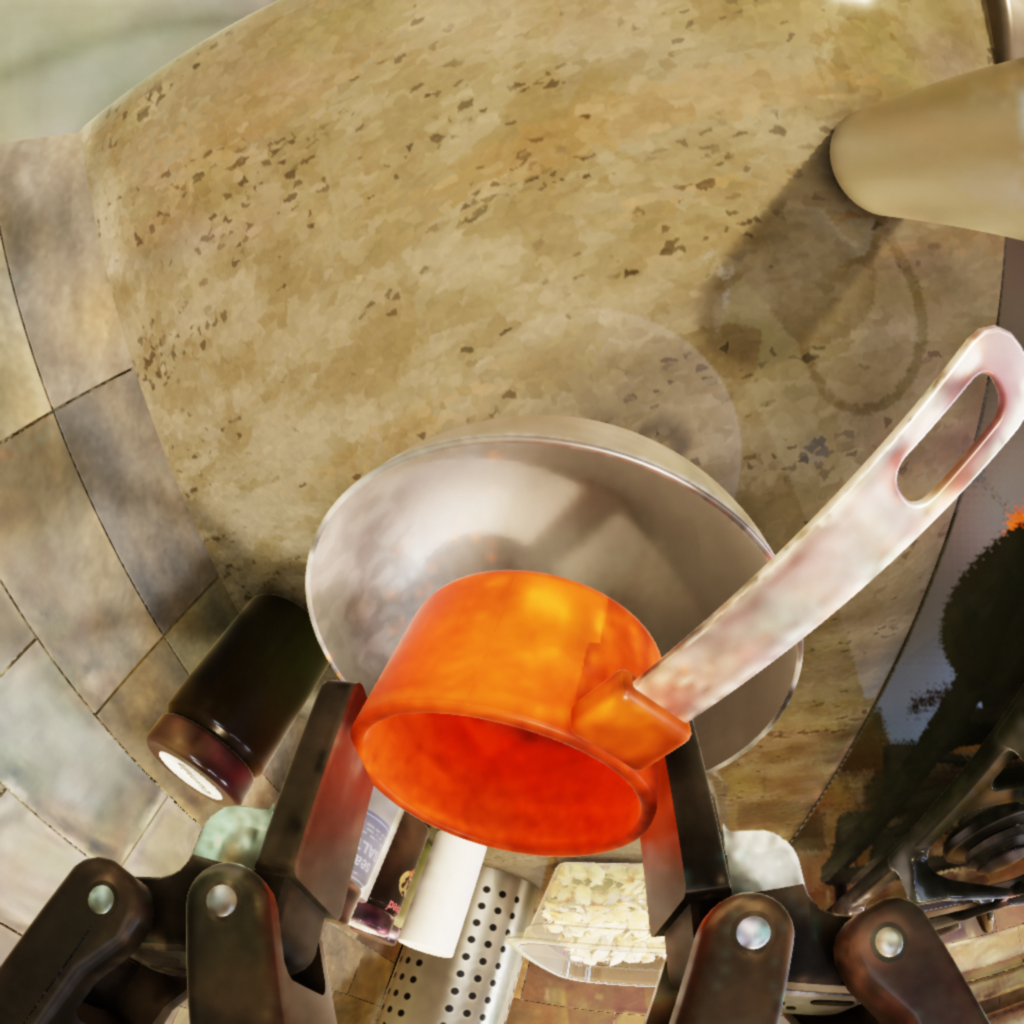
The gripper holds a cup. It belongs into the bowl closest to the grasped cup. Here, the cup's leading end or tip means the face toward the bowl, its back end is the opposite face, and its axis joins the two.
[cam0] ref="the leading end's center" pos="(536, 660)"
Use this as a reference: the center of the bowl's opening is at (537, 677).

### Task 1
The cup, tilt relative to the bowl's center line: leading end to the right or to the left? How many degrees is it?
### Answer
0°
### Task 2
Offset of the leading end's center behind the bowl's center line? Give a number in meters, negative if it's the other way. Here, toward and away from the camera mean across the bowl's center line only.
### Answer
-0.0160
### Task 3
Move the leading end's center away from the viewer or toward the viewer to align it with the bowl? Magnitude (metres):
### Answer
Away, 0.0160 m
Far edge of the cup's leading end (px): (519, 724)
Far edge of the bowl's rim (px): (506, 784)
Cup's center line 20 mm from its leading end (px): (512, 741)
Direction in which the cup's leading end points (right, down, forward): [0.24, -0.54, 0.80]
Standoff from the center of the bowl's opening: 0.0086 m
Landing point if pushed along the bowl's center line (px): (544, 631)
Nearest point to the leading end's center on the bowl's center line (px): (529, 705)
